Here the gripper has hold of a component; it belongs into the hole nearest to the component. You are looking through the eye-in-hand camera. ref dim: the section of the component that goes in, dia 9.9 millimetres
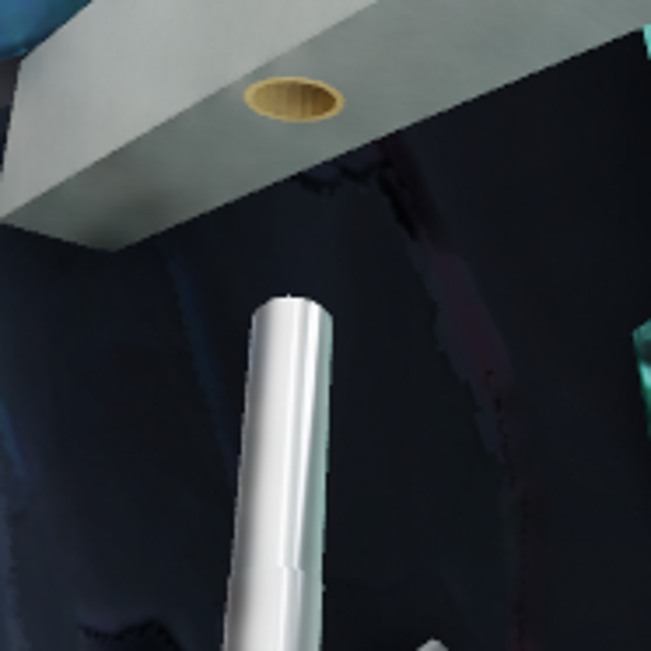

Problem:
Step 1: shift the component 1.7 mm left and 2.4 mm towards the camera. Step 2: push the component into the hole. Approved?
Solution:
No. That move goes the wrong way. Tilt the component's tail end 17.6 deg away from the camera, pivoting on its leading end. Shift the component 1.7 mm left and 2.4 mm away from the camera. Then slide it straight in.
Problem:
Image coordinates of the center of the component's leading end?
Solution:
(292, 315)
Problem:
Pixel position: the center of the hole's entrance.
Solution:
(294, 100)
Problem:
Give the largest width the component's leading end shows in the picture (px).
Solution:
79 px
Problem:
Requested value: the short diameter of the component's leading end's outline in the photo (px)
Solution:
42 px
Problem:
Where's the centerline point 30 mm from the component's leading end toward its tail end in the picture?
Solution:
(278, 540)
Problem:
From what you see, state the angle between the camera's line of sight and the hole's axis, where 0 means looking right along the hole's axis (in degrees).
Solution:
64.2 deg
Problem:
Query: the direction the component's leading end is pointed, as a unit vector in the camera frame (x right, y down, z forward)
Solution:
[0.06, -0.81, 0.59]
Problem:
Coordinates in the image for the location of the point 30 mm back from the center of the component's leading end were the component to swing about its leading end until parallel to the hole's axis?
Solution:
(275, 555)
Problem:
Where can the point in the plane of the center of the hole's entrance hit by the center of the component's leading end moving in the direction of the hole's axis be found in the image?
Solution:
(307, 93)
